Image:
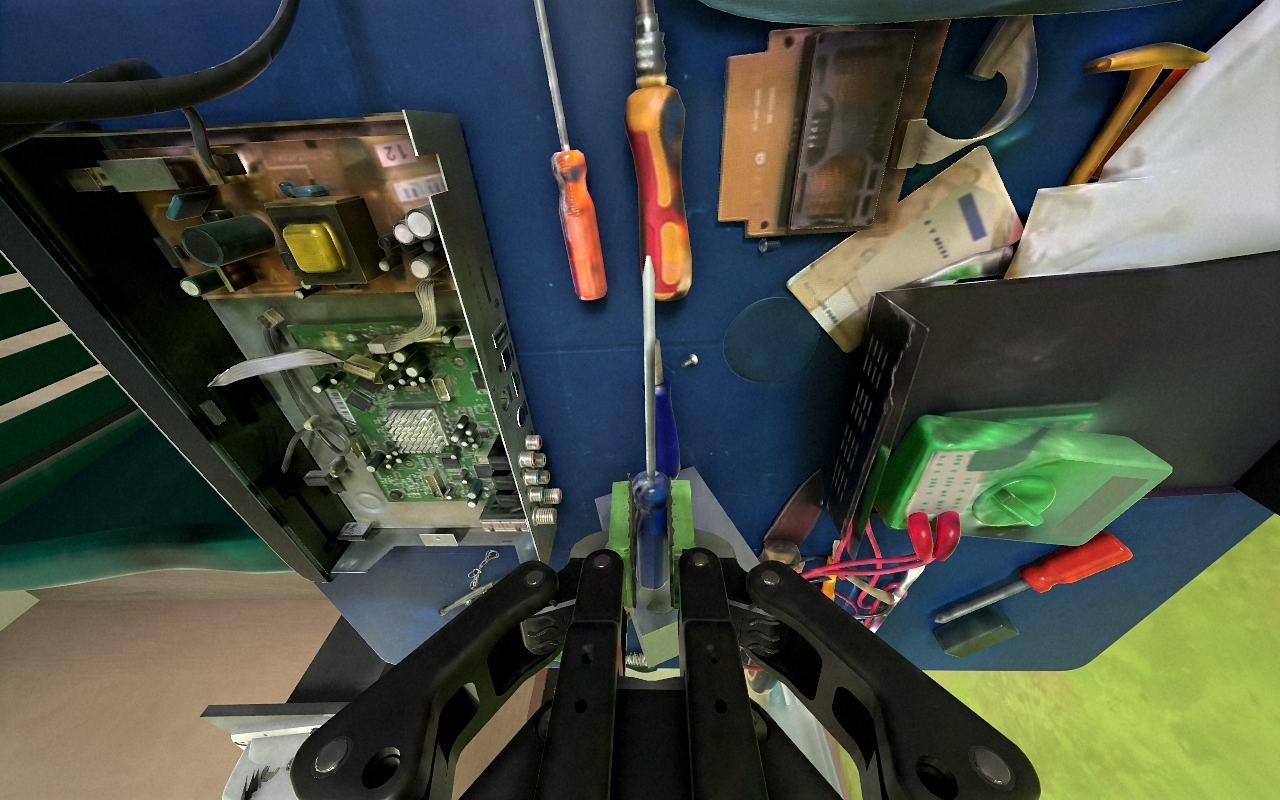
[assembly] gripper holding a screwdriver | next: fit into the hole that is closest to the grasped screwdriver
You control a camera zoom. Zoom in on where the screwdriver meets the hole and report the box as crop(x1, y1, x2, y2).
crop(570, 490, 740, 660)
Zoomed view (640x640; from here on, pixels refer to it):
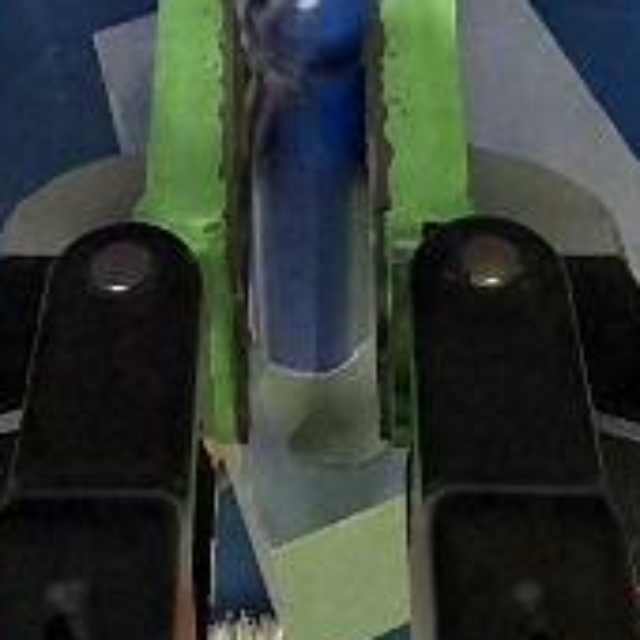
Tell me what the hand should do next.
Swing the screwdriver's rear end 4.5° to the left, pivoting on its leading end. Shift the screwdriver 2.2 mm to the right and 2.6 mm further from the camera. Then guide it straight in.
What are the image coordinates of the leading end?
(309, 327)
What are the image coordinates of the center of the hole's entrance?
(336, 389)
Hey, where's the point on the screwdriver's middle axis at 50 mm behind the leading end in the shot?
(306, 29)
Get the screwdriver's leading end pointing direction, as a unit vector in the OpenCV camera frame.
[0.02, 0.84, 0.55]
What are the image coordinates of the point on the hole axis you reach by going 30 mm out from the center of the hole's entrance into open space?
(317, 245)
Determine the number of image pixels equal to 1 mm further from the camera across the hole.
7.6
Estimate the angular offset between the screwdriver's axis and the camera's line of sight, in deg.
33.0°
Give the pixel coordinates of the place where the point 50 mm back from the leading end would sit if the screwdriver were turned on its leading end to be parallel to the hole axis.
(267, 37)
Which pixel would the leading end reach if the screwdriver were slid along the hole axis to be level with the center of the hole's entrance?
(322, 412)
